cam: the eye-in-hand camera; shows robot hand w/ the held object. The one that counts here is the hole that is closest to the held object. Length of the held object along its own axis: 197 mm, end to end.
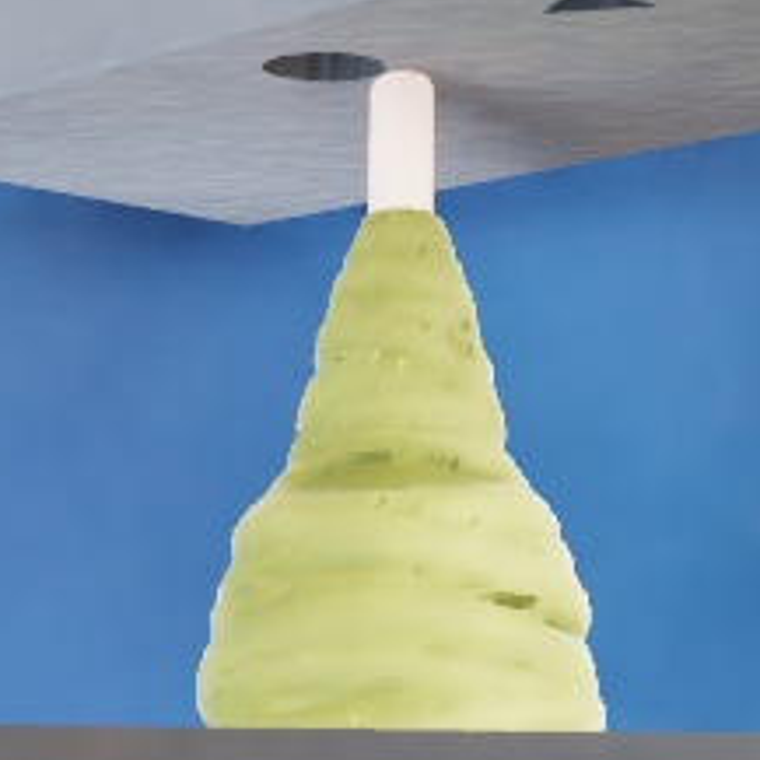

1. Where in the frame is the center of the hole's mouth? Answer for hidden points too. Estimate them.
(323, 67)

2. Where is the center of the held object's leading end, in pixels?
(402, 81)

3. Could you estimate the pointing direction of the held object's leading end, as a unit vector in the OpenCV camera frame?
[0.02, -1.00, 0.07]

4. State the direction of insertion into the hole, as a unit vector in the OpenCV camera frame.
[0.02, -0.99, -0.11]

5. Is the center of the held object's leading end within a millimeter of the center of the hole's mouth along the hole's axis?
yes

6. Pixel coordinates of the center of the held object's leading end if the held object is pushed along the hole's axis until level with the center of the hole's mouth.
(402, 73)

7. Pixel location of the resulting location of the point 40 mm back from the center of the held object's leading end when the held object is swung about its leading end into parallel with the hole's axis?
(387, 667)

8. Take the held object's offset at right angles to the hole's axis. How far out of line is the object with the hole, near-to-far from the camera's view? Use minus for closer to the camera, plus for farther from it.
+1.7 mm

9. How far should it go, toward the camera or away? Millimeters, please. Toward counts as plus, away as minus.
+1.7 mm

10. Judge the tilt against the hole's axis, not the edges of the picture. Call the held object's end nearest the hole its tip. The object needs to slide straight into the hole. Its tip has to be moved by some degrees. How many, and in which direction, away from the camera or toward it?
10 degrees, toward the camera.

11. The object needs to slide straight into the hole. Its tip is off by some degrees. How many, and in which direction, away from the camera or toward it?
10 degrees, away from the camera.

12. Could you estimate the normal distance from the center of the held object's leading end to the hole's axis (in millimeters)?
5.6 mm
